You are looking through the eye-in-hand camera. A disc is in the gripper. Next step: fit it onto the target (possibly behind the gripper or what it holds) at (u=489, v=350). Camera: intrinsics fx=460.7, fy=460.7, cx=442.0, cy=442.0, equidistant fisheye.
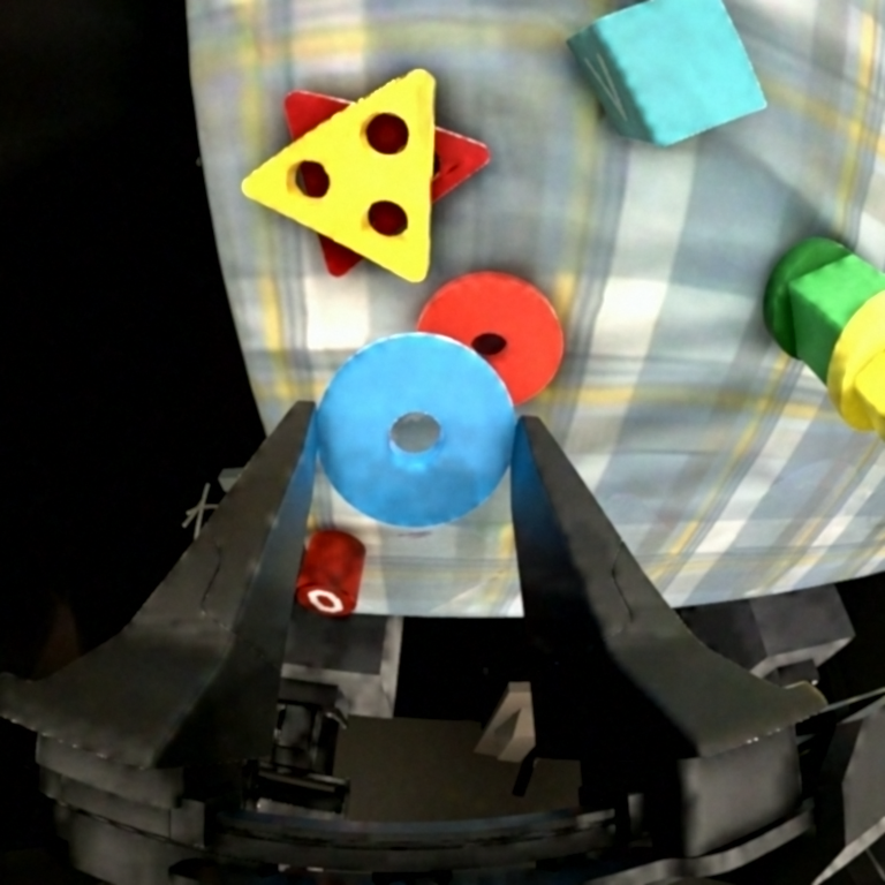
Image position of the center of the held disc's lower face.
(415, 428)
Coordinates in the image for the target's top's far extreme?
(484, 410)
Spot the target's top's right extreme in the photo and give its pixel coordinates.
(562, 354)
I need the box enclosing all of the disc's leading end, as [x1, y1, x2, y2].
[320, 333, 508, 513]
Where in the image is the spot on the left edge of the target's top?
(414, 347)
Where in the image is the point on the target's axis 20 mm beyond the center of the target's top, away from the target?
(492, 388)
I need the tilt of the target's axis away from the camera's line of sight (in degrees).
29 deg
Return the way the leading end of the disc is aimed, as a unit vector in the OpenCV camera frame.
[-0.09, -0.32, 0.94]
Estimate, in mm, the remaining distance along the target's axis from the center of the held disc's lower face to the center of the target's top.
37 mm
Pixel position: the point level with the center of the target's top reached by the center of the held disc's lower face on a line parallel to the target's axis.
(426, 349)
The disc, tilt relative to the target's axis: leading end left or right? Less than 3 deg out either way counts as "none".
Left
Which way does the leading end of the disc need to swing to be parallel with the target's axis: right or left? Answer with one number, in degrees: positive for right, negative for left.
+7
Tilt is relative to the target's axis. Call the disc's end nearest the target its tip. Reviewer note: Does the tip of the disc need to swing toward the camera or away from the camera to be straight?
The tip needs to swing 23° toward the camera.
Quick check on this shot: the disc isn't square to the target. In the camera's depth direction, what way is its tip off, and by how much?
Away from the camera, 23°
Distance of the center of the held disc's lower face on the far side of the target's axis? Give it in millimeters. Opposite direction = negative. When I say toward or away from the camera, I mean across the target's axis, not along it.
0
